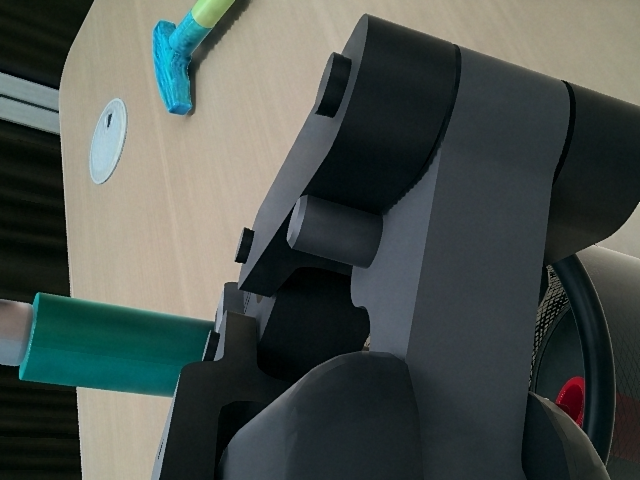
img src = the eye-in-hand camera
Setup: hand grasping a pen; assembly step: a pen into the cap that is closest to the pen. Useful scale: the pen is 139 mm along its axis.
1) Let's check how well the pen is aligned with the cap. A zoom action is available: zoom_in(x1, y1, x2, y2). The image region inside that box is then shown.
zoom_in(530, 370, 640, 480)
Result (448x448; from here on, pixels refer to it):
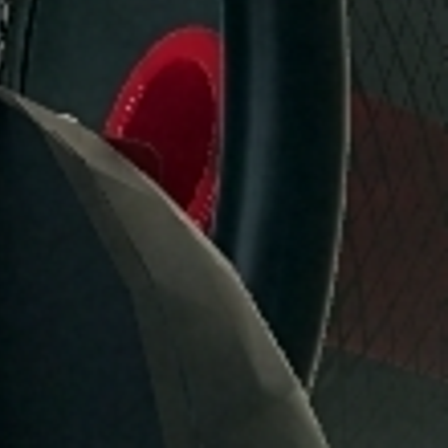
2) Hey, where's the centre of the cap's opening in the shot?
(158, 151)
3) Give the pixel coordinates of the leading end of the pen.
(153, 172)
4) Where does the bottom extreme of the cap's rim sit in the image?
(128, 245)
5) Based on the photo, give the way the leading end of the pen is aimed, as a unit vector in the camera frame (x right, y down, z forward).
[0.89, 0.20, 0.40]
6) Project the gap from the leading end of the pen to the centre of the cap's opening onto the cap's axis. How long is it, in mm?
3.5 mm
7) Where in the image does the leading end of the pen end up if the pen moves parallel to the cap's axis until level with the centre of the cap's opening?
(204, 190)
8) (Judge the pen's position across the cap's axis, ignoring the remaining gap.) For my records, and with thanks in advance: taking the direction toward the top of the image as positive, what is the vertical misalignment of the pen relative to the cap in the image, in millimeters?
-1.3 mm
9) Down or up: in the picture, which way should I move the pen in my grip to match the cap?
up
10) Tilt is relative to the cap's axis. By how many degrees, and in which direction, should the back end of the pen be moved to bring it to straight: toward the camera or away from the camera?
18°, away from the camera
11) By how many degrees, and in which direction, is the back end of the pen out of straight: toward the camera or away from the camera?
18°, toward the camera
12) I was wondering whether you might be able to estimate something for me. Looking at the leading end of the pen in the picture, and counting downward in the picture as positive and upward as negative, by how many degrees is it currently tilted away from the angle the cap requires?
-9°
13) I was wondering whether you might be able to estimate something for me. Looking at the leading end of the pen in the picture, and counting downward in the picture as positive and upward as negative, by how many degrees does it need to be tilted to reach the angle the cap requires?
+9°
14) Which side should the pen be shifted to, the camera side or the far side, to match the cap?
The far side, 7.3 mm.
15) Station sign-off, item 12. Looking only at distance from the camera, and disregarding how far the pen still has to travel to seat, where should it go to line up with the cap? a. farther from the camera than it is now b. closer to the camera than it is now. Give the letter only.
a
